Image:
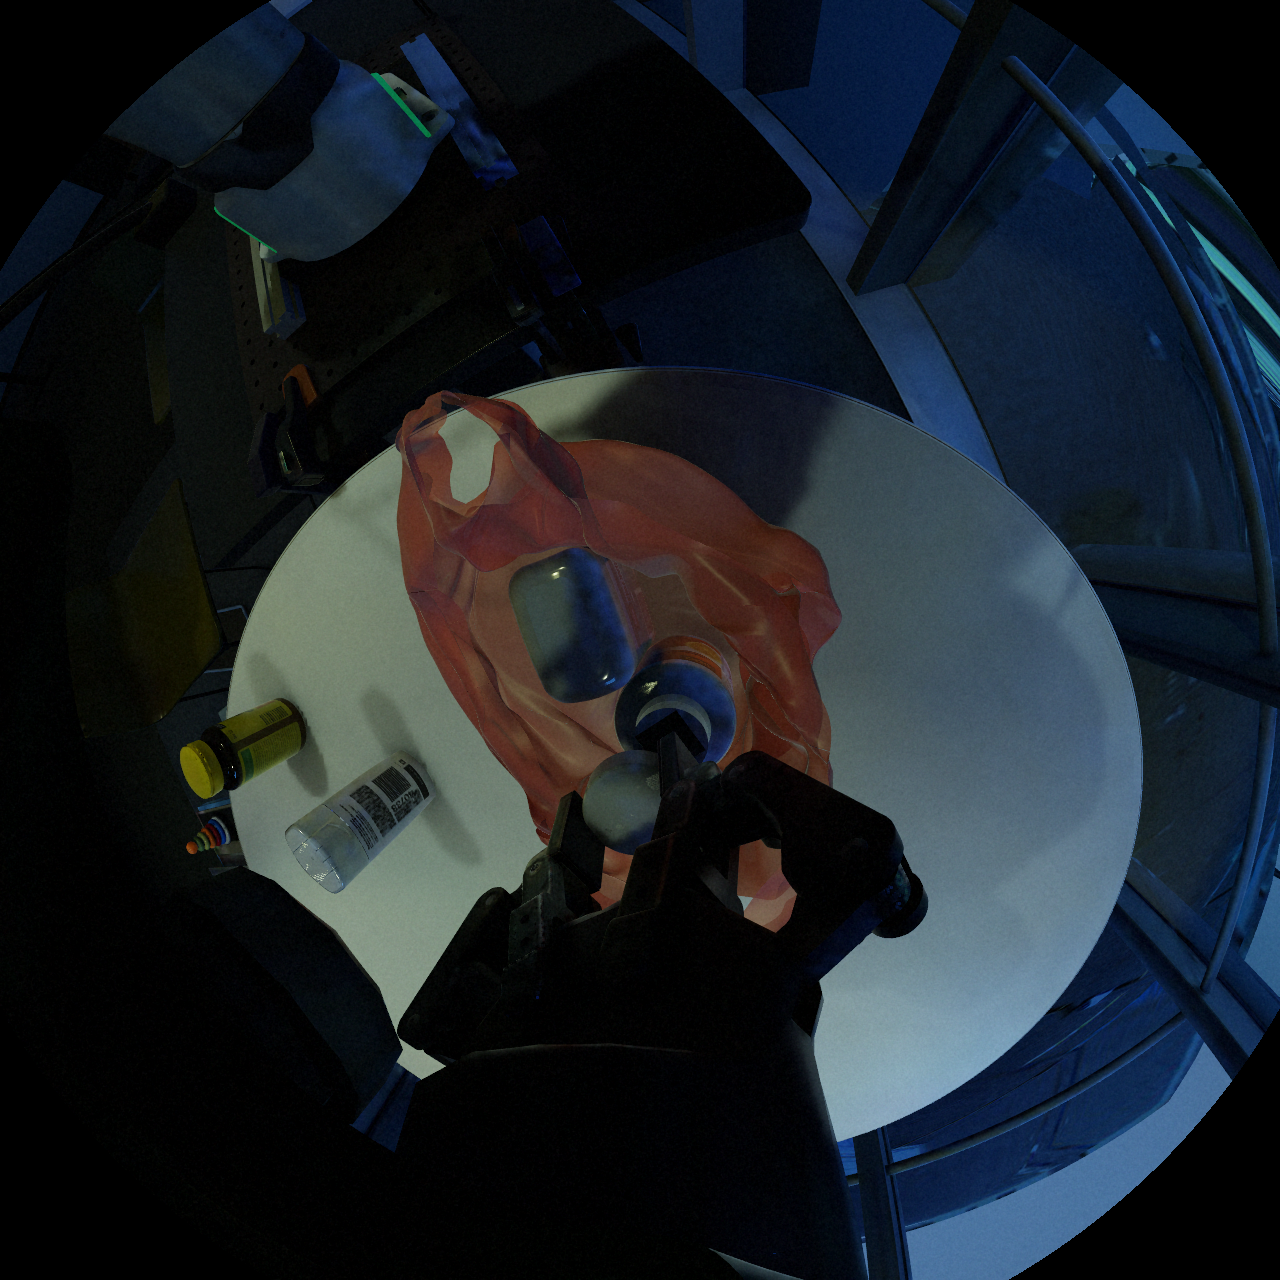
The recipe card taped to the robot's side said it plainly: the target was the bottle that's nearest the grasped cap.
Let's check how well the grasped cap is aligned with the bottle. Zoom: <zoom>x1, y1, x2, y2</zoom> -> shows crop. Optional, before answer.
<zoom>570, 650, 800, 880</zoom>
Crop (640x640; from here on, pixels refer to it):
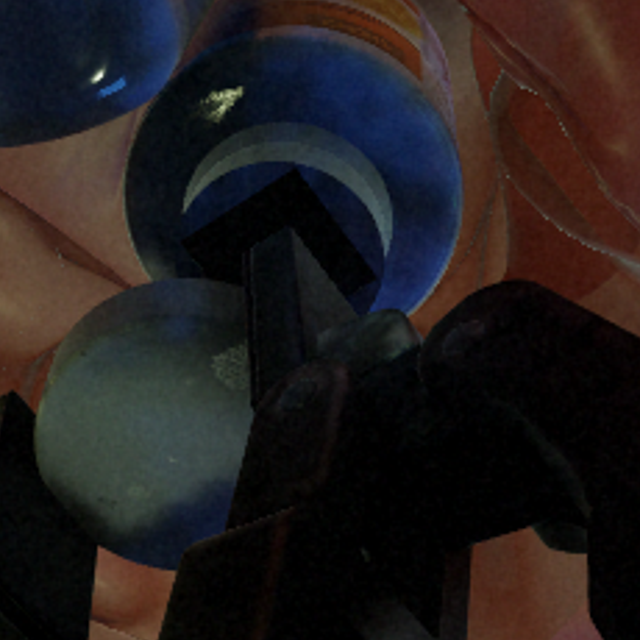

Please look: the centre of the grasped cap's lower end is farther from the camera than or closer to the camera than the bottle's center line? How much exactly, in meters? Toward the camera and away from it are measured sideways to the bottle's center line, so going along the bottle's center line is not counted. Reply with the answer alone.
0.0138 m farther

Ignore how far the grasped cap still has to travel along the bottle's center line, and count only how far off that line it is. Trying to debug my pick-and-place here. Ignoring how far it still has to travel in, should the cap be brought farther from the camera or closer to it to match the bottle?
Closer

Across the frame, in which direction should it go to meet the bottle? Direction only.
right

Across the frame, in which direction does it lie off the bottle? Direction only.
left

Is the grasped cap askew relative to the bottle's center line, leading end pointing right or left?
left

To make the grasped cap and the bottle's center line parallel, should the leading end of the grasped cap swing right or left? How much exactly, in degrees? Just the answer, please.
5° right

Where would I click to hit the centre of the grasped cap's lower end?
[190, 409]

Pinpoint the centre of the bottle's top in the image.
[278, 260]

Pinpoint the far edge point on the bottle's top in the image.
[254, 351]

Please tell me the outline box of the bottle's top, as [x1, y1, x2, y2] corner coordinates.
[173, 160, 385, 354]

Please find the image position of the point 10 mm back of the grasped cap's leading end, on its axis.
[186, 447]

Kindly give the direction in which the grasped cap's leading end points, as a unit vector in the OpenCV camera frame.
[0.05, -0.21, 0.98]

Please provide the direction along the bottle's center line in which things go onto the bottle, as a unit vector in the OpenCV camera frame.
[0.14, -0.20, 0.97]

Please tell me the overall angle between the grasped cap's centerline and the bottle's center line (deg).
6
